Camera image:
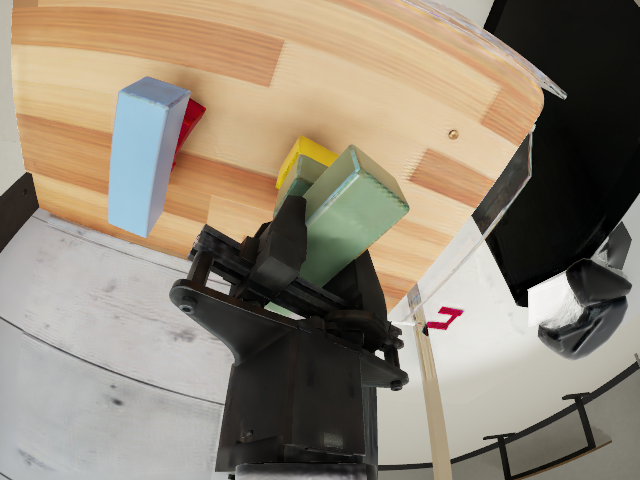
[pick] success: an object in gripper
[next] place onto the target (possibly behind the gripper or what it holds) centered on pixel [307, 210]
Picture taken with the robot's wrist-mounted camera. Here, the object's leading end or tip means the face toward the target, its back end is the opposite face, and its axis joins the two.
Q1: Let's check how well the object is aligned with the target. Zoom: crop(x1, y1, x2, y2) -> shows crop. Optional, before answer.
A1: crop(200, 80, 460, 340)
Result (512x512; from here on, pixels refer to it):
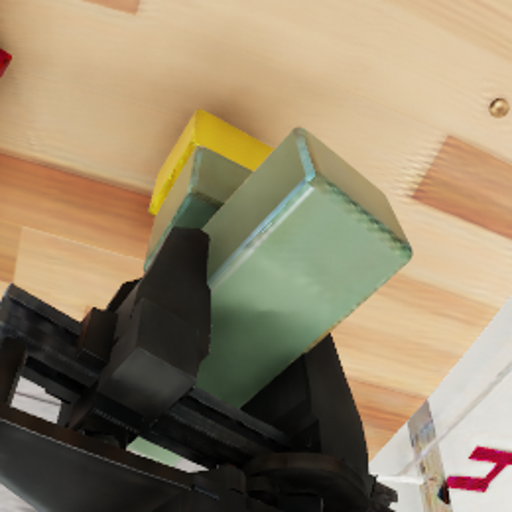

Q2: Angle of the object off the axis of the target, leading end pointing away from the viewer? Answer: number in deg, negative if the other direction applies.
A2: 4

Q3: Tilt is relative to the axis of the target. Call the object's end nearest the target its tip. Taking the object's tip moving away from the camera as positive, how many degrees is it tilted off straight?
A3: 4°

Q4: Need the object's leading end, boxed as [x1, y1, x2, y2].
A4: [91, 120, 387, 398]

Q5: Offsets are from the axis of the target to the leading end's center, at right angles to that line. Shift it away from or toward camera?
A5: Toward

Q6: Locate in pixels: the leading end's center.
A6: (227, 279)

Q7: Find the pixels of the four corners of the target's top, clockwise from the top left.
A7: (182, 191), (288, 235), (238, 313), (140, 276)

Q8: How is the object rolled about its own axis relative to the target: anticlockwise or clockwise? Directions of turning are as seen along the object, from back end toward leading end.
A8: Clockwise

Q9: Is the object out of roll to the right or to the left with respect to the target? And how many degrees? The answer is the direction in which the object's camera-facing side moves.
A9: Right, 14°

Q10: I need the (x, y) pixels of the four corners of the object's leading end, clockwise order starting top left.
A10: (297, 120), (387, 194), (176, 398), (91, 353)

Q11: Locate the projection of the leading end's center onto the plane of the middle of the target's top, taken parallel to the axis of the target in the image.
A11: (228, 265)

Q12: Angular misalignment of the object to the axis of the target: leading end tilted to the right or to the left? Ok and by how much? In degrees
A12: Left, 3°

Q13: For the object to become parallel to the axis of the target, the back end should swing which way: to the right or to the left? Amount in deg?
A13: Left, 3°

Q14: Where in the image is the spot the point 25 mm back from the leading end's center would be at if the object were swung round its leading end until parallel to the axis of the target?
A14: (224, 346)

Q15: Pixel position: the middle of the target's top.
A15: (212, 256)
